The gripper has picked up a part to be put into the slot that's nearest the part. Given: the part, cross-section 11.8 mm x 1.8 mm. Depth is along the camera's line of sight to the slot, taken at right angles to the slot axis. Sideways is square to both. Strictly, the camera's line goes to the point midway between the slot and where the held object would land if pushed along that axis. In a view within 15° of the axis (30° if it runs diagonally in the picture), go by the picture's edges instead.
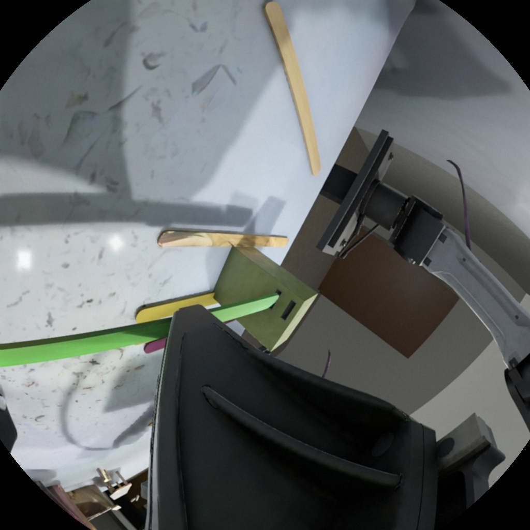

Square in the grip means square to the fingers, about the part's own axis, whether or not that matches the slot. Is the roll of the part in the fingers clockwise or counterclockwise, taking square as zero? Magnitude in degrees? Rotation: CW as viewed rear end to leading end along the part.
clockwise, 8 degrees
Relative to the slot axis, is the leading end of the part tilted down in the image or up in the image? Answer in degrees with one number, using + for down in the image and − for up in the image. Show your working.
Leading end at [274, 299]
50 mm back along its center line: [208, 317]
If it were straight, that would be at [213, 324]
The difference has a component of 8.1 px up in the image
At about 2.45 px/mm, that's 8.1 / 2.45 = 3.3 mm
Its rear end leans asin(3.3 / 50) = 4° that way, so its leading end points down in the image
Final answer: 4
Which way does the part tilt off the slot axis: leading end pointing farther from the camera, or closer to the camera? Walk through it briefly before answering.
If it were straight, the part would be seen about 32° from end-on
It's seen about 34° from end-on
Its rear end leans 34 - 32 = 2° farther from the camera, so its leading end points closer to the camera
Final answer: closer
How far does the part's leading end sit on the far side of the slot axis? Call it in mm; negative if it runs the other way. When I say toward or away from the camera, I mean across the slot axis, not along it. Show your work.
Leading end at [274, 299], slot at [274, 299]
Gap along the axis ≈ 4.5 mm
Pushed straight in, it lands at [278, 298]
Its miss has a component of 4.1 px closer to the camera
Scale that way ≈ 1.41 px/mm
Offset = 4.1 / 1.41 = 2.9 mm
Final answer: -2.9
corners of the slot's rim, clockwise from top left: [277, 288], [281, 292], [271, 309], [267, 306]
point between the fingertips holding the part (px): [165, 327]
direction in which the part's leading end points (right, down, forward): [0.57, -0.02, 0.82]
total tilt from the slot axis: 4 degrees
